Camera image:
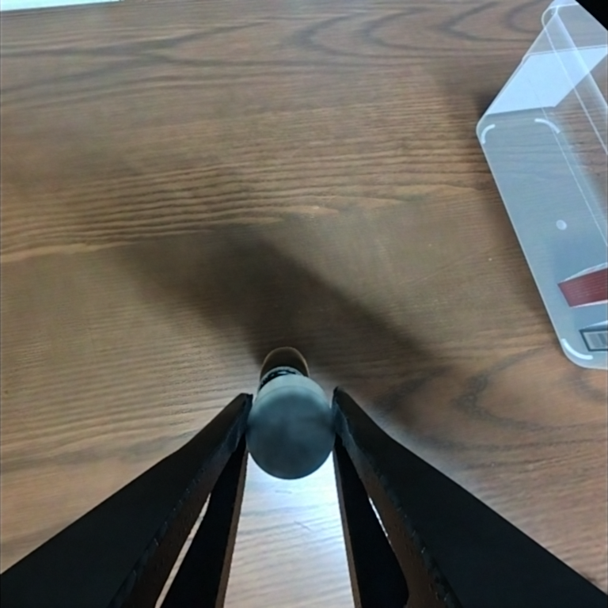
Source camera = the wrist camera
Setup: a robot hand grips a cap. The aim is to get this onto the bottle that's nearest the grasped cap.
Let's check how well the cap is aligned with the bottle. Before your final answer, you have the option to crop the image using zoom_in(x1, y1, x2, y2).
zoom_in(210, 320, 360, 470)
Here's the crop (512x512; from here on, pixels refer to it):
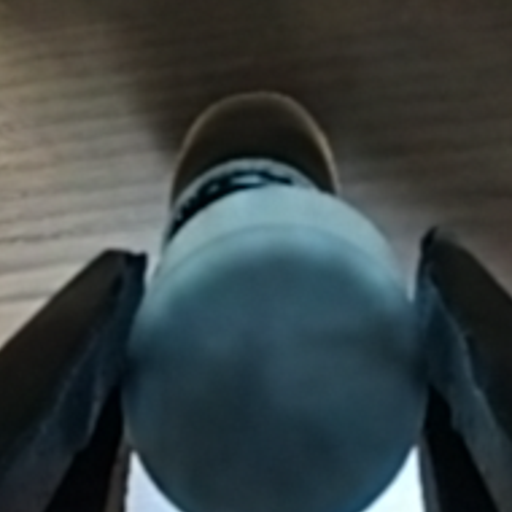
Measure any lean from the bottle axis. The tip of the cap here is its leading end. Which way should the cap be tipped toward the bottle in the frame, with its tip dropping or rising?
dropping
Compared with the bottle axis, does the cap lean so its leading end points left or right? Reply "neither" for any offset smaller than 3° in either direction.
neither
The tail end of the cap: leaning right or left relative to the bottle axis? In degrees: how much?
Right, 0.7°
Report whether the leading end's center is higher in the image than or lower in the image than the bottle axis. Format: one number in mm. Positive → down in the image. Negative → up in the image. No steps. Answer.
0.3
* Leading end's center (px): (277, 321)
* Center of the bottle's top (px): (246, 268)
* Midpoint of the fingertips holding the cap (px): (277, 284)
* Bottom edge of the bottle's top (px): (244, 359)
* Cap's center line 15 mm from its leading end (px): (276, 383)
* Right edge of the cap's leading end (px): (410, 320)
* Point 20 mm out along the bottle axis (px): (236, 299)
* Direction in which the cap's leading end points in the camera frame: [-0.04, 0.09, 1.00]
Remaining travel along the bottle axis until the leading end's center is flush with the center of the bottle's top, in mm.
Hard to tell from nearly end-on: probably 25 to 38 mm. A side view would settle it.
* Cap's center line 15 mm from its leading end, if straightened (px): (274, 362)
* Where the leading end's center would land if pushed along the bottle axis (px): (282, 270)
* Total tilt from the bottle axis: 6.9°
